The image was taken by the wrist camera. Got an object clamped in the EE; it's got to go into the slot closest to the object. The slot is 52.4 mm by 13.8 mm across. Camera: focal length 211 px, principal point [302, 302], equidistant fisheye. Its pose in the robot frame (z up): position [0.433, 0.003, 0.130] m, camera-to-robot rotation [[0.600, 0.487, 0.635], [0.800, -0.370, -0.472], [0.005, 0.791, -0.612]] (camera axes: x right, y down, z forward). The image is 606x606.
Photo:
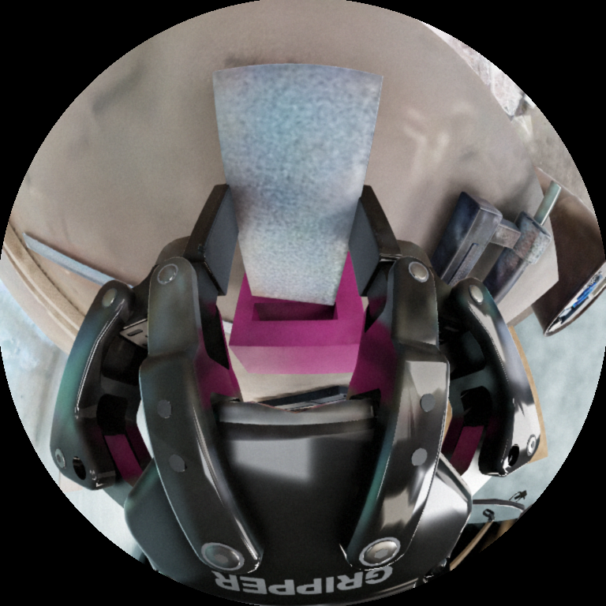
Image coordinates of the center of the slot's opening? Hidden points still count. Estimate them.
[294, 311]

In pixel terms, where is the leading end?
[293, 295]

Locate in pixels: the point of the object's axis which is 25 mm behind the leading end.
[293, 263]

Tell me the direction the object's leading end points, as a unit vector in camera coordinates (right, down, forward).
[-0.04, 0.56, 0.82]

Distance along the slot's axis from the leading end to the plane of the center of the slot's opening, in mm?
13.4 mm

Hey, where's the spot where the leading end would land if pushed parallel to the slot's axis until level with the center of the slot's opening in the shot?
[294, 309]

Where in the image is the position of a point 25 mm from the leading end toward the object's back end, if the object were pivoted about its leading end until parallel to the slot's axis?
[290, 261]

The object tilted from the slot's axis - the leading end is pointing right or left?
Left

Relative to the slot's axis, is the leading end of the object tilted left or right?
Left

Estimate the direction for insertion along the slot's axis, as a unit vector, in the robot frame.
[0.81, -0.58, 0.00]

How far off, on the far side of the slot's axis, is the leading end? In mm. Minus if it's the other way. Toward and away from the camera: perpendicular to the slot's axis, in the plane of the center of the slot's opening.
1.6

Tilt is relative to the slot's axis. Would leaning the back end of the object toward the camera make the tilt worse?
Yes

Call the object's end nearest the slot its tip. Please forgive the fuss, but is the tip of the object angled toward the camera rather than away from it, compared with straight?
No

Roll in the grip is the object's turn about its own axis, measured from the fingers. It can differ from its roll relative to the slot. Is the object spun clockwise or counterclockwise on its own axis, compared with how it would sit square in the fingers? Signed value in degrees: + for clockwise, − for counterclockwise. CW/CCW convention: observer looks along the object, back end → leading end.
9

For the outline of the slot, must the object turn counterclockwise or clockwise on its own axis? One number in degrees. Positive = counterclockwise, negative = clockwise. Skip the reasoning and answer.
7

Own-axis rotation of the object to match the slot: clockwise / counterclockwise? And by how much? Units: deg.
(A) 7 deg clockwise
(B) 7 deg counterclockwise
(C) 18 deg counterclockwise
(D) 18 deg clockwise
B

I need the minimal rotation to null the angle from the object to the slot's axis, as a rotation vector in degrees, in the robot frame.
[-2, -3, 4]

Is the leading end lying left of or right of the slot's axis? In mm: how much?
0.0 mm
